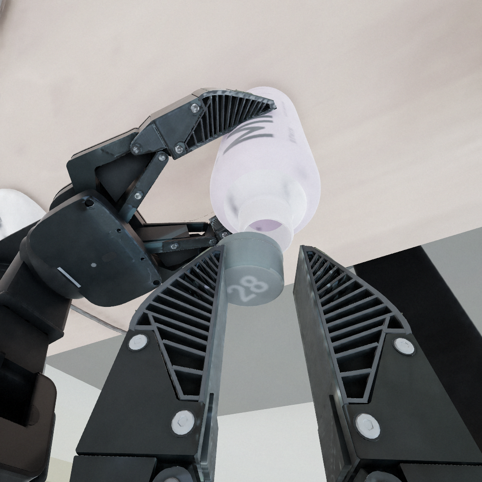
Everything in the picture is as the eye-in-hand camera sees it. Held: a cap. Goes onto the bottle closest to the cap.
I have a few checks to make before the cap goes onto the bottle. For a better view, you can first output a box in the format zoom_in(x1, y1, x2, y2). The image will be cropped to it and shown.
zoom_in(160, 190, 300, 330)
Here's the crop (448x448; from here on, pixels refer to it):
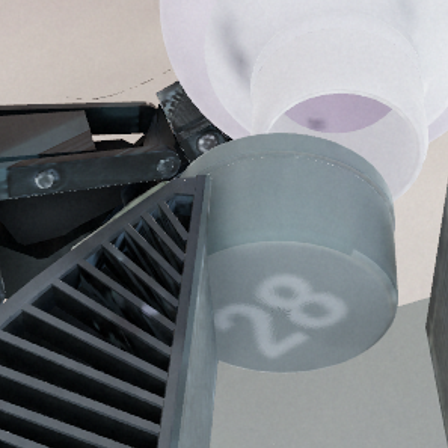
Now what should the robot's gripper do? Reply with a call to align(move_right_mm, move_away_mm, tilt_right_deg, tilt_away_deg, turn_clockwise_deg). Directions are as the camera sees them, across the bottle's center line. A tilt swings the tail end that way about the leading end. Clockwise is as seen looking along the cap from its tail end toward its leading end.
align(8.0, -3.7, -1, -5, 0)
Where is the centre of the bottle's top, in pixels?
(338, 156)
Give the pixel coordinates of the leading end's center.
(281, 211)
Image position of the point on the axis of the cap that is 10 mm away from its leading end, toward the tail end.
(280, 268)
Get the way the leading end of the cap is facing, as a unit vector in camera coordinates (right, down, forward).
[0.03, -0.71, 0.71]
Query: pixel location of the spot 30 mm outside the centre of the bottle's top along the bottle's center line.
(344, 321)
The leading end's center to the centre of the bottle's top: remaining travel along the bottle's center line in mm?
8 mm
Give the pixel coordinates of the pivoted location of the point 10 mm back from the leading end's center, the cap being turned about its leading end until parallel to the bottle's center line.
(279, 264)
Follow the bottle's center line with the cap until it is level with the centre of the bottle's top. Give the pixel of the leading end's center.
(283, 175)
